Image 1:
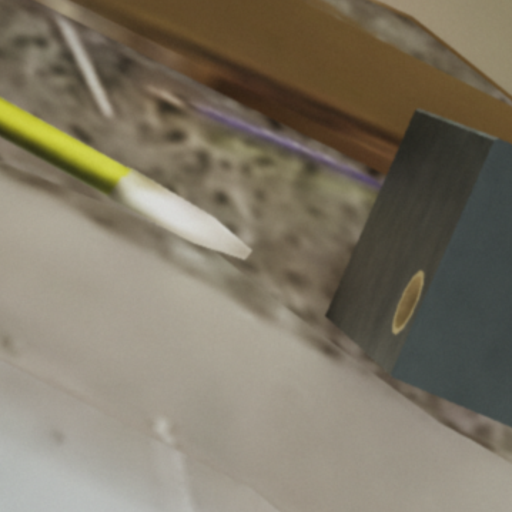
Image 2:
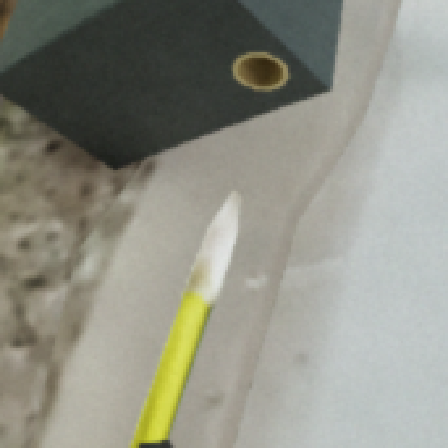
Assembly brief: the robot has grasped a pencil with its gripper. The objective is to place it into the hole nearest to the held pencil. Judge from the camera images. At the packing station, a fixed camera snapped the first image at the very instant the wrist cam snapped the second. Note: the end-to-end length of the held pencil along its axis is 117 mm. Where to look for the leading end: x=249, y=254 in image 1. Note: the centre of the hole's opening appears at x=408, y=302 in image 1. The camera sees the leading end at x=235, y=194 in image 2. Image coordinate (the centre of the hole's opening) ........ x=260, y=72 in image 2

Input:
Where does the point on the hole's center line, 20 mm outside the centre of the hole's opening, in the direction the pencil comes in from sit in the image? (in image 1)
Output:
x=297, y=255
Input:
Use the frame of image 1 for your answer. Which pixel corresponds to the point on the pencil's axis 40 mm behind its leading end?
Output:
x=32, y=134
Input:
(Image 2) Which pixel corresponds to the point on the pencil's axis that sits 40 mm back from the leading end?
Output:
x=168, y=386
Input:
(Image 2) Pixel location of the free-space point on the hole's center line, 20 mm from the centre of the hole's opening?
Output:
x=245, y=151
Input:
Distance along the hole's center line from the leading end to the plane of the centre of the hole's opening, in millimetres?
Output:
26.8 mm
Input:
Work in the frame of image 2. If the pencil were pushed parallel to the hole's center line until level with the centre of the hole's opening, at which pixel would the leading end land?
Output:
x=256, y=86
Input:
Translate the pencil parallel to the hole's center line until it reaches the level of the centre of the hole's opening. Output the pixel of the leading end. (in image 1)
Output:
x=395, y=317
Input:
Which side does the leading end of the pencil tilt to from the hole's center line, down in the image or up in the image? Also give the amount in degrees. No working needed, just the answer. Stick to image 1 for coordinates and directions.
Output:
Down, 6°
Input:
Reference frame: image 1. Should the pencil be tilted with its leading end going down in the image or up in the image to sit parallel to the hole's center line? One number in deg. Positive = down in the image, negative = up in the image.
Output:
-6
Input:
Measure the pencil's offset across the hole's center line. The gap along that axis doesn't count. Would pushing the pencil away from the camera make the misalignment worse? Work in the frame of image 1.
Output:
Yes
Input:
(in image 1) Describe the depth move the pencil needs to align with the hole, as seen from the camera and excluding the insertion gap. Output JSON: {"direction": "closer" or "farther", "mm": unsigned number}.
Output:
{"direction": "closer", "mm": 3.8}
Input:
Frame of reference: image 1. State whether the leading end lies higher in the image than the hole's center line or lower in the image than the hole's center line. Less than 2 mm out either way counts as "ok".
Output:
Lower
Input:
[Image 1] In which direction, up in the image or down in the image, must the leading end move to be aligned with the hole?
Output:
Up
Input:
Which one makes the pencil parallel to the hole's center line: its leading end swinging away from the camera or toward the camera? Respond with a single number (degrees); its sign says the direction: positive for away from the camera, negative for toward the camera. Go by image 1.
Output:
4
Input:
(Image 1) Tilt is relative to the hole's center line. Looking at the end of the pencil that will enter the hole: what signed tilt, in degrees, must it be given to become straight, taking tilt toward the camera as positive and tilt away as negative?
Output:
-4°
